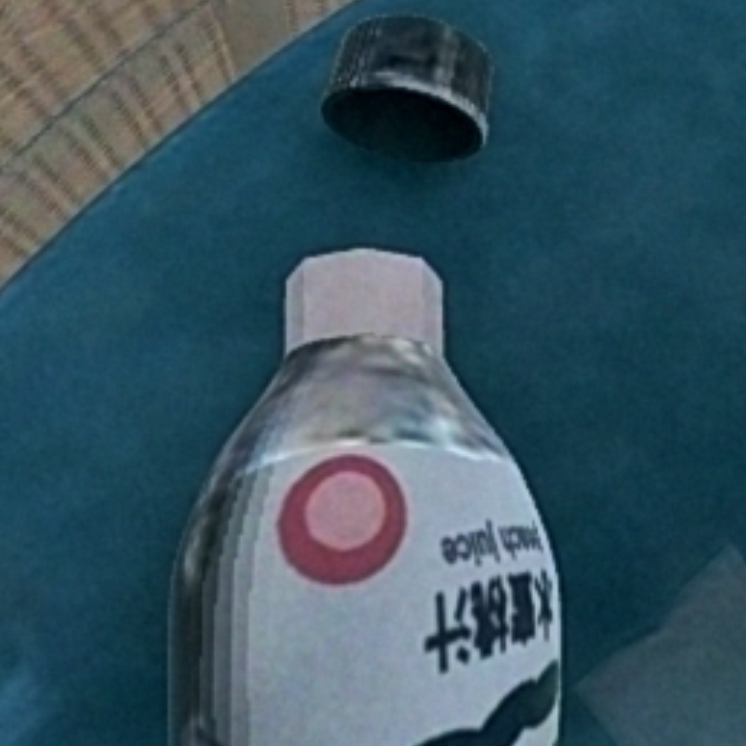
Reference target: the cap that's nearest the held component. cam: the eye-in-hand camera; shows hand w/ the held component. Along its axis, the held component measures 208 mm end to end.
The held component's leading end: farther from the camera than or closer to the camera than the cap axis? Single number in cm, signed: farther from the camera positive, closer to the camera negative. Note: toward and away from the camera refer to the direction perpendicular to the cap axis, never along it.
-0.77

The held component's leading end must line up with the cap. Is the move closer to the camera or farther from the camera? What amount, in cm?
farther, 0.77 cm

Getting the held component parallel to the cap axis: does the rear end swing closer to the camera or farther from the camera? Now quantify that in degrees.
farther, 7°

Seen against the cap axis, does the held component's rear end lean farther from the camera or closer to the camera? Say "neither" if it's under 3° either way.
closer

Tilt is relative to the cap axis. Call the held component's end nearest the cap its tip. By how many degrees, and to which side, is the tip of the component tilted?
12° to the left

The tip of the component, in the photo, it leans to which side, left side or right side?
left

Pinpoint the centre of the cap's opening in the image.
[402, 126]

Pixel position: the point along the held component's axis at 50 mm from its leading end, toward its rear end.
[365, 550]

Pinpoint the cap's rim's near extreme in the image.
[409, 92]

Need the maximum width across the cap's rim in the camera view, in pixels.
147 px

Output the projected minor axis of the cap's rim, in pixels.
64 px

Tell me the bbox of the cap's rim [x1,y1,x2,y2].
[329, 89, 474, 159]

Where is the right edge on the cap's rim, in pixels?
[474, 143]

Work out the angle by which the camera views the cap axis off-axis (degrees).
62°

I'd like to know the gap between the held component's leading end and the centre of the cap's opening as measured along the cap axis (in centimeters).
3.74 cm

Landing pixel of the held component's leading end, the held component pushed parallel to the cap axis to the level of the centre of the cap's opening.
[401, 108]
